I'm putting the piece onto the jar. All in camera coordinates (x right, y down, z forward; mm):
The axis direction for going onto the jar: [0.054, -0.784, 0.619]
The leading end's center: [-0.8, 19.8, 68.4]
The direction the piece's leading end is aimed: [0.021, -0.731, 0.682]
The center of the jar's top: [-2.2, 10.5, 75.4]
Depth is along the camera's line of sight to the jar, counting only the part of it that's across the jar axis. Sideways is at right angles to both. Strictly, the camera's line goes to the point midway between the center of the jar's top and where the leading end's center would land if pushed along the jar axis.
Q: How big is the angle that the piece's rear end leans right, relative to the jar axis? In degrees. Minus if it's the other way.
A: 2
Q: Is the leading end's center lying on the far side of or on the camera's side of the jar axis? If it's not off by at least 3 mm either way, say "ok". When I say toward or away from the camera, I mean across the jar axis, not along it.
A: ok
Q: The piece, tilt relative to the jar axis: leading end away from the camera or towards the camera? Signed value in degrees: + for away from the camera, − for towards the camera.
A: 5
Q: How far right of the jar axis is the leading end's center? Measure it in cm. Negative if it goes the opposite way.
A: 0.2
